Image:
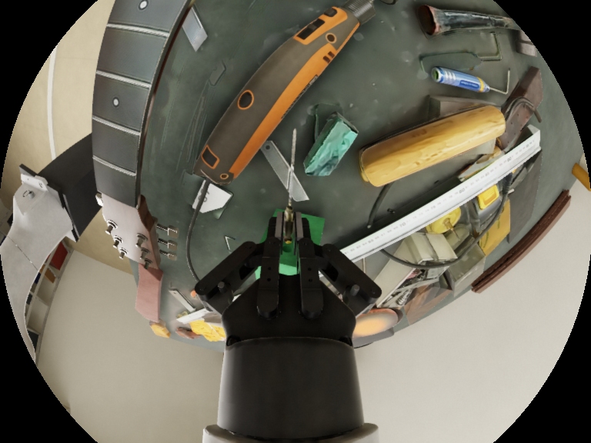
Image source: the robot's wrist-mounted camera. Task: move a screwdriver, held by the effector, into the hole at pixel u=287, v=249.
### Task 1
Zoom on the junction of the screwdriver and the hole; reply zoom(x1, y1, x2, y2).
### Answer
zoom(240, 170, 340, 270)
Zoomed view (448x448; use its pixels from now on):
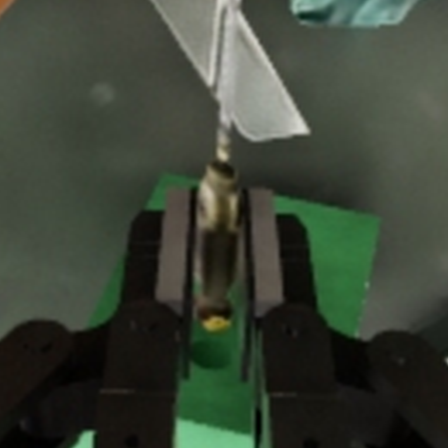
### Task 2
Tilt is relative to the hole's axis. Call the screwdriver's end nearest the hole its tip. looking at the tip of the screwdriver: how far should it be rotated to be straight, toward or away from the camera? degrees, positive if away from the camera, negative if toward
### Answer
-4.8°
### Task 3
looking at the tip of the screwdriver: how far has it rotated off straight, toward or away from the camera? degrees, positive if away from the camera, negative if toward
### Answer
+4.8°
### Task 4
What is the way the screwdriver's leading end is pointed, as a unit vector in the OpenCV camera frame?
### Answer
[-0.06, 0.67, 0.74]
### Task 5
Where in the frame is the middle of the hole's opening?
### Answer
(210, 354)
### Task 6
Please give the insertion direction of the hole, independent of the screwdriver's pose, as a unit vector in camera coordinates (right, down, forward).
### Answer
[-0.06, 0.73, 0.68]
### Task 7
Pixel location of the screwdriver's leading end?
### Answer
(212, 320)
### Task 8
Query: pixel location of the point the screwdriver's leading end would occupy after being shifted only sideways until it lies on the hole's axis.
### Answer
(210, 351)
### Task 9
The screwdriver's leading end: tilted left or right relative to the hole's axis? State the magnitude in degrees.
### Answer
Left, 0.2°
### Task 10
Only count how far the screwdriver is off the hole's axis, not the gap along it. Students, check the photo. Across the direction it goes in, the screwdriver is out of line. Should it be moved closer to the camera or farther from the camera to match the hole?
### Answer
Closer
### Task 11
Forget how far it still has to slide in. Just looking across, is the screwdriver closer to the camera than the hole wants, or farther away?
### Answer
farther away
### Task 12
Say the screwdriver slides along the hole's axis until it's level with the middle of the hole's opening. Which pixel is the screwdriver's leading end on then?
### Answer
(212, 323)
